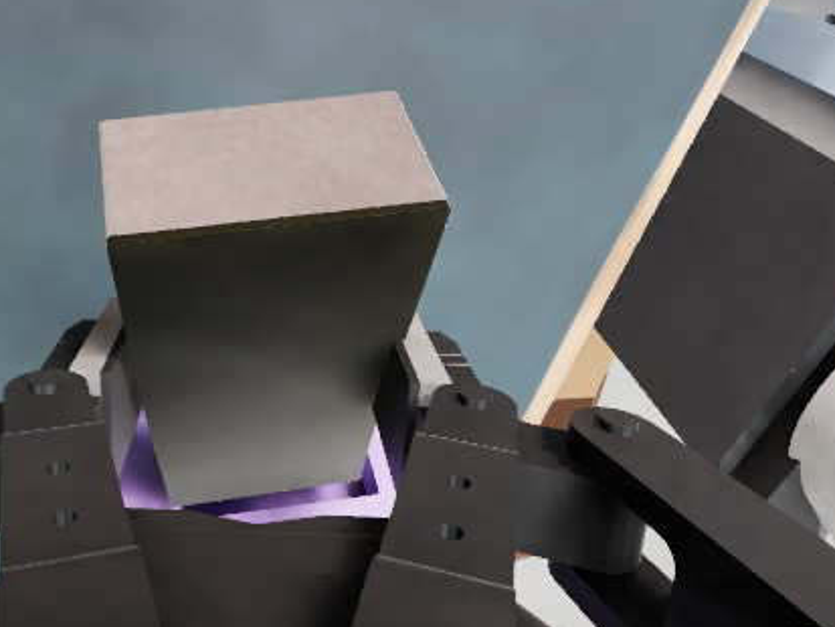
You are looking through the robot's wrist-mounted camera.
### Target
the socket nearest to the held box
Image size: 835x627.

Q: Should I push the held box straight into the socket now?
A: Not yet. Move the held box 3.5 mm to the right and 1.7 mm toward the viewer. Then guide it straight in.
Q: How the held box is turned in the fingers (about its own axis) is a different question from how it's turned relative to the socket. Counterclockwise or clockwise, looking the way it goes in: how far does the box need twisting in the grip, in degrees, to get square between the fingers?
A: clockwise, 10 degrees
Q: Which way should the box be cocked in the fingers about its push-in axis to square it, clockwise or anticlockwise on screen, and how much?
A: clockwise, 10°
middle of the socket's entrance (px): [272, 454]
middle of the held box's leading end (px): [259, 446]
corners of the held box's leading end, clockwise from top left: [163, 414], [339, 390], [359, 480], [171, 507]
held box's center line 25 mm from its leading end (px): [260, 406]
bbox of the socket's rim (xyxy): [172, 394, 379, 521]
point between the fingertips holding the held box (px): [259, 355]
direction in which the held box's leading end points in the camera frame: [0.00, 0.60, 0.80]
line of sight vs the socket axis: 21°
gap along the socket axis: 1.4 mm
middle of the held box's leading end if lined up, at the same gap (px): [272, 453]
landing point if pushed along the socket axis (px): [259, 448]
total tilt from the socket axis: 1°
